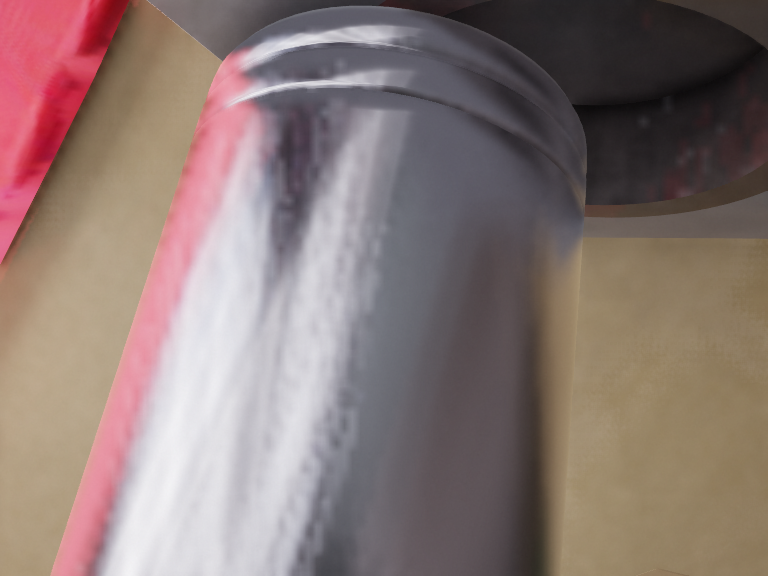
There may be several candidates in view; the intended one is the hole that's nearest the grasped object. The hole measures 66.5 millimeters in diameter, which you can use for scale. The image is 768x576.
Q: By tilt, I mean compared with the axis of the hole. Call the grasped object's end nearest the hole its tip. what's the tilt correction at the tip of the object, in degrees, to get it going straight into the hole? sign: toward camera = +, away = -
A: +8°
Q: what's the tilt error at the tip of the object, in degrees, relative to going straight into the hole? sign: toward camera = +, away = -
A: -8°
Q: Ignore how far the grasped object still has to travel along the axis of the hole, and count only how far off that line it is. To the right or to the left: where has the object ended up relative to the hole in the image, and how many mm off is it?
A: To the left, 28.4 mm
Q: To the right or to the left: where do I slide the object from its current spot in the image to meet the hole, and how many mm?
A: To the right, 28.4 mm
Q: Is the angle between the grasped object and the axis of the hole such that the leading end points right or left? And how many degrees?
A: Left, 2°
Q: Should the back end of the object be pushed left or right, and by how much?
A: Left, 2°
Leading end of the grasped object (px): [397, 138]
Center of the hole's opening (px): [568, 127]
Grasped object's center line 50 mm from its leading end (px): [342, 426]
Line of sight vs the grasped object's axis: 56°
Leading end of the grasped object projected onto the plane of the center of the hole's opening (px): [405, 99]
